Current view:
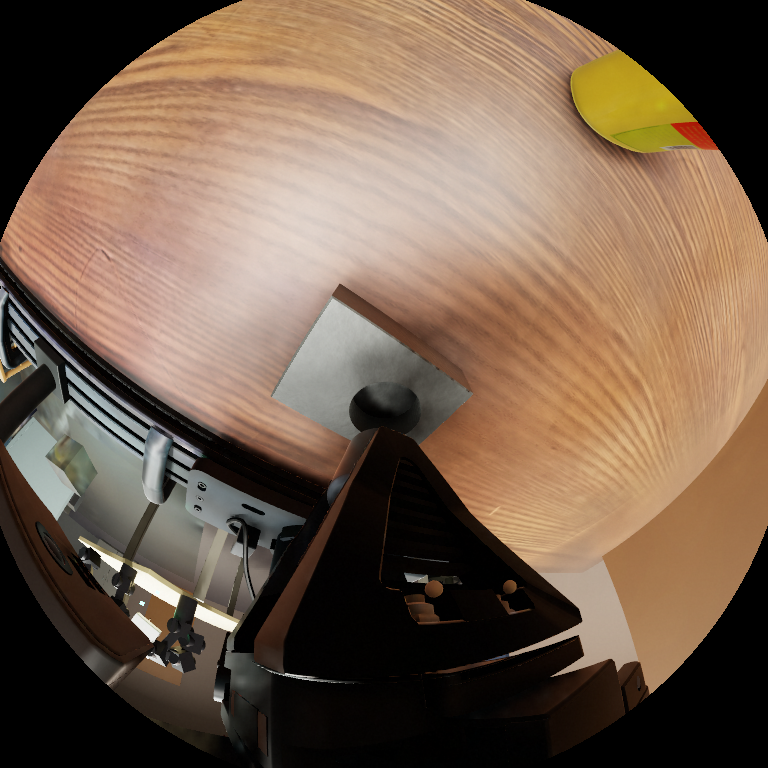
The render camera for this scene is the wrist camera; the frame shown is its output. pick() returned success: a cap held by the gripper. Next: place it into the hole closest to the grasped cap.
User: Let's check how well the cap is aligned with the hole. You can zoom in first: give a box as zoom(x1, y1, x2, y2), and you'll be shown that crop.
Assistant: zoom(290, 350, 450, 510)
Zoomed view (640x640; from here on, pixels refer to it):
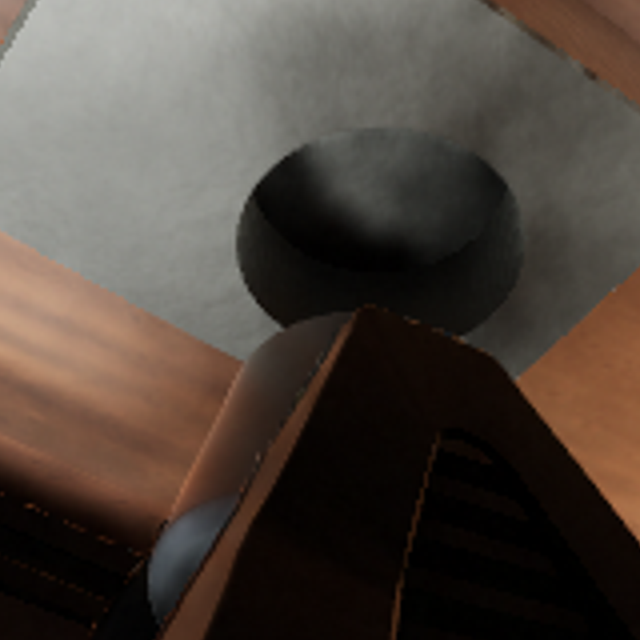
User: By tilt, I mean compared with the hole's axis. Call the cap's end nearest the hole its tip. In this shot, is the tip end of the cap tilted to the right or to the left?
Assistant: It's tilted to the right.
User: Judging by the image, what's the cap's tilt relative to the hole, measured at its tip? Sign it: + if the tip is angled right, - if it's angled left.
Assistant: 12°
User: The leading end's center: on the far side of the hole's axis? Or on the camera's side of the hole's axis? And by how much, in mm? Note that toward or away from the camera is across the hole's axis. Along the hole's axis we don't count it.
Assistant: 7 mm to the far side
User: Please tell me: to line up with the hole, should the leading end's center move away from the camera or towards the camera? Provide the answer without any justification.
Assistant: Towards
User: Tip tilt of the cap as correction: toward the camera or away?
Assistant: As correction, the tip should be tilted 8° toward the camera.
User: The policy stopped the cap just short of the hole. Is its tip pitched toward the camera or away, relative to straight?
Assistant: Its tip is pitched away from the camera.
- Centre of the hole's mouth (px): [381, 251]
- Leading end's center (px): [380, 444]
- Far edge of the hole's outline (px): [383, 357]
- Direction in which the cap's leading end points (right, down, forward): [0.20, -0.41, 0.89]
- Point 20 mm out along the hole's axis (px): [384, 374]
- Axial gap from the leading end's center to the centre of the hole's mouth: 23 mm
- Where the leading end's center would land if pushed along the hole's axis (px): [377, 297]
